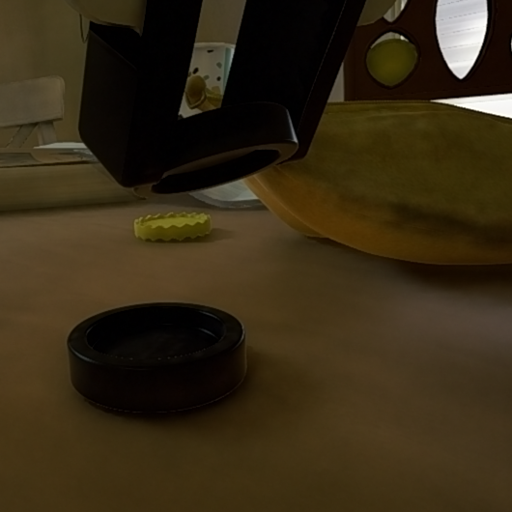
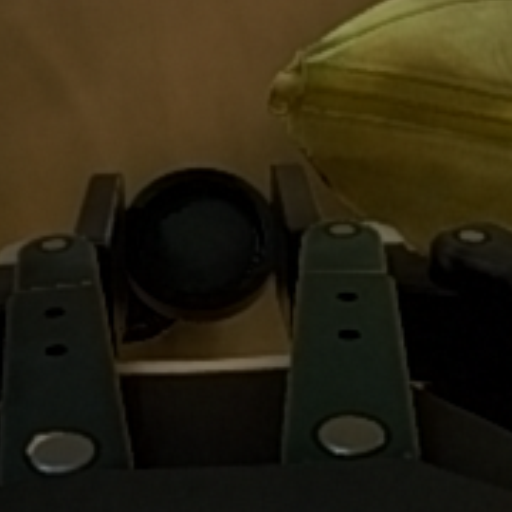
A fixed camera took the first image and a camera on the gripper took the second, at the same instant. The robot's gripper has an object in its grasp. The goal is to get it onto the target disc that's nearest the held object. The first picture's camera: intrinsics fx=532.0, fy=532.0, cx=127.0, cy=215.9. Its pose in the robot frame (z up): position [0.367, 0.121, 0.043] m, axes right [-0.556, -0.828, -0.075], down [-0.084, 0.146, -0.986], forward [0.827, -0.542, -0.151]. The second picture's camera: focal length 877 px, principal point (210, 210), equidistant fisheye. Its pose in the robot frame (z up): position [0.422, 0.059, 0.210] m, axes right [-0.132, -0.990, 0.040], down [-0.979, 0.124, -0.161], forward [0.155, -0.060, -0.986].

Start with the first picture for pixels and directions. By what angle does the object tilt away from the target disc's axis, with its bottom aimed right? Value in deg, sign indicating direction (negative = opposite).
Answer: 11
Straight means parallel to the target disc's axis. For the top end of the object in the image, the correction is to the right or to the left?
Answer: right
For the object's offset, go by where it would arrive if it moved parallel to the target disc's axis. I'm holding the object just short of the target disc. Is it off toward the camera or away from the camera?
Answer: It's off away from the camera.
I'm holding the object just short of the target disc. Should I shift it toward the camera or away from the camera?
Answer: I should shift it toward the camera.
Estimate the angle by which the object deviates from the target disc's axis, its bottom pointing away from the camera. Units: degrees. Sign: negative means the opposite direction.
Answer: -17
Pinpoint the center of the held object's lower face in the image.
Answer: (214, 173)
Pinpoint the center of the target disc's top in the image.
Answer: (154, 329)
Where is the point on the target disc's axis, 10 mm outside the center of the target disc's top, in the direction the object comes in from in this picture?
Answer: (151, 274)
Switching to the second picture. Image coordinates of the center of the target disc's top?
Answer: (125, 275)
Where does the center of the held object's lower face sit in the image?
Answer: (199, 251)
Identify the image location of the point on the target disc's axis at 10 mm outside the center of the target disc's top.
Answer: (123, 271)
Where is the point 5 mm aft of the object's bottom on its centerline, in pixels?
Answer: (200, 240)
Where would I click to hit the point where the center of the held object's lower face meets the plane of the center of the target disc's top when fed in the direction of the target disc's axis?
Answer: (196, 264)
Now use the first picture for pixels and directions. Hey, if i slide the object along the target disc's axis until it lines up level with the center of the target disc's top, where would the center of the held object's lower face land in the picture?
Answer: (221, 306)
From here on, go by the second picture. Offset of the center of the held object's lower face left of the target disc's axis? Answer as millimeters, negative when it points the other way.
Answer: -16.4
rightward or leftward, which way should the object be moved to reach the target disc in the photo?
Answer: leftward
